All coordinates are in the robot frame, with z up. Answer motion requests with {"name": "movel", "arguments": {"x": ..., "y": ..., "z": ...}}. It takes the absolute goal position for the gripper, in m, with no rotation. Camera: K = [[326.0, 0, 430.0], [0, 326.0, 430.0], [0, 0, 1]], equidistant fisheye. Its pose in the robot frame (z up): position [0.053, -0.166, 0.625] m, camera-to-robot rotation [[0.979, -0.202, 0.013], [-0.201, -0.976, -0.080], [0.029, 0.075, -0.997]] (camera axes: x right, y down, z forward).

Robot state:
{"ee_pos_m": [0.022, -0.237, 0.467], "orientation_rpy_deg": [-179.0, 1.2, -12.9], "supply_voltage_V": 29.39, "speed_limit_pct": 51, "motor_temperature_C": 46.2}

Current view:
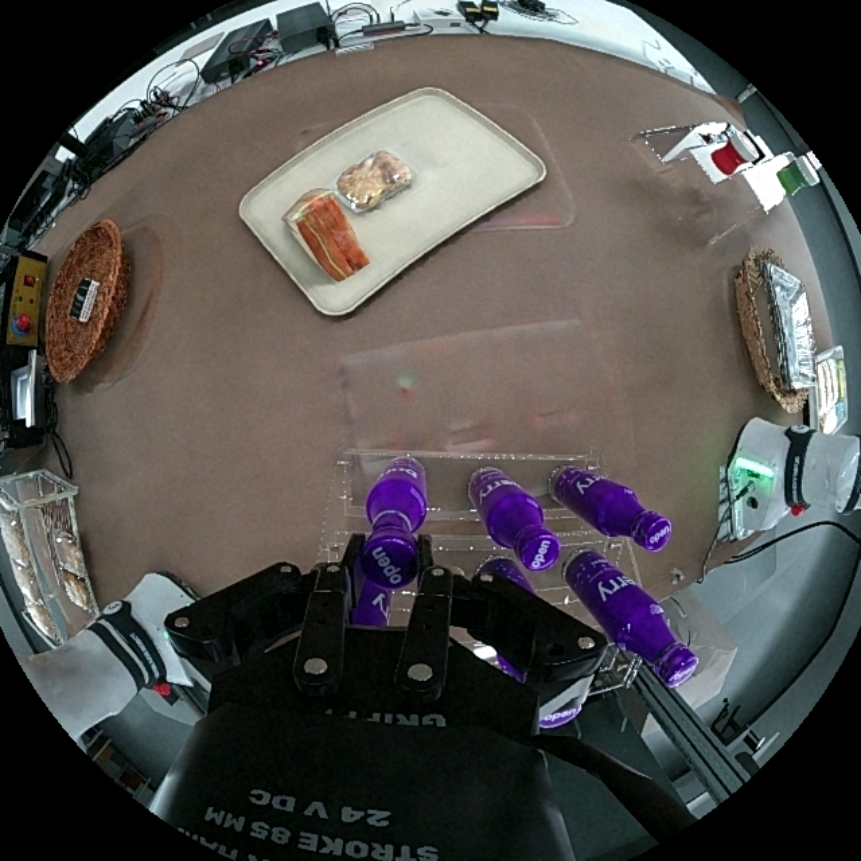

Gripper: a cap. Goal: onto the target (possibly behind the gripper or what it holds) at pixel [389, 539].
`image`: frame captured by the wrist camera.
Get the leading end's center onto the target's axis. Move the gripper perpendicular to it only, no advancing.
{"name": "movel", "arguments": {"x": 0.016, "y": -0.242, "z": 0.467}}

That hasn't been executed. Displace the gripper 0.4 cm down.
{"name": "movel", "arguments": {"x": 0.022, "y": -0.237, "z": 0.463}}
